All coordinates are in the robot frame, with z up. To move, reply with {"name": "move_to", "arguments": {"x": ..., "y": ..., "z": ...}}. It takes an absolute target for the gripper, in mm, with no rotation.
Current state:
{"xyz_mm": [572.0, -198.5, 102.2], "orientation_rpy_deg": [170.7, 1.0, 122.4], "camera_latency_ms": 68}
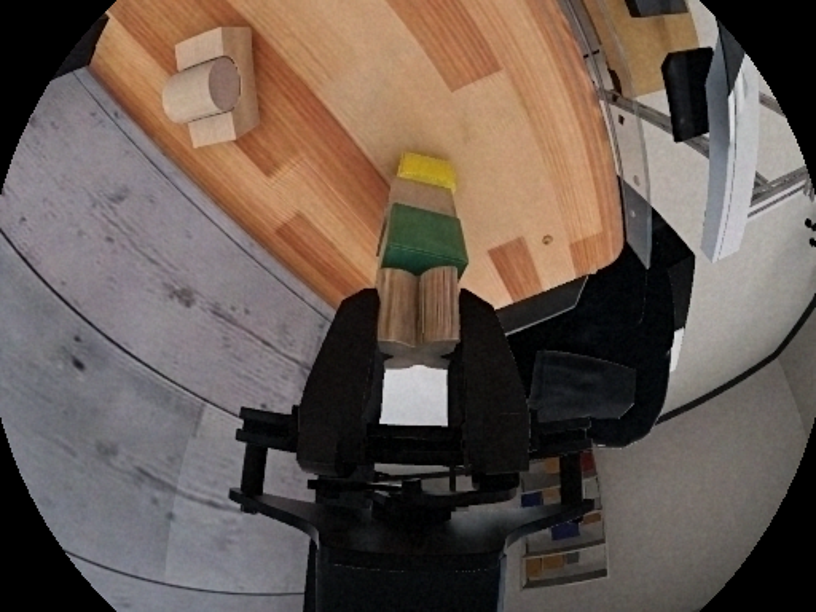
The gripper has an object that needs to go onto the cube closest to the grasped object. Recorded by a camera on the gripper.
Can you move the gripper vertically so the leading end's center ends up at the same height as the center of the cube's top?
{"name": "move_to", "arguments": {"x": 572.0, "y": -198.5, "z": 96.4}}
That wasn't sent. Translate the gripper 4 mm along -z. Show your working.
Now at [572.0, -198.5, 102.2]
Move by [0.0, 0.0, -4.0]
x: 572.0 + 0.0 = 572.0
y: -198.5 + 0.0 = -198.5
z: 102.2 - 4.0 = 98.2
Answer: {"name": "move_to", "arguments": {"x": 572.0, "y": -198.5, "z": 98.2}}
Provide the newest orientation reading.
[170.7, 1.0, 122.4]
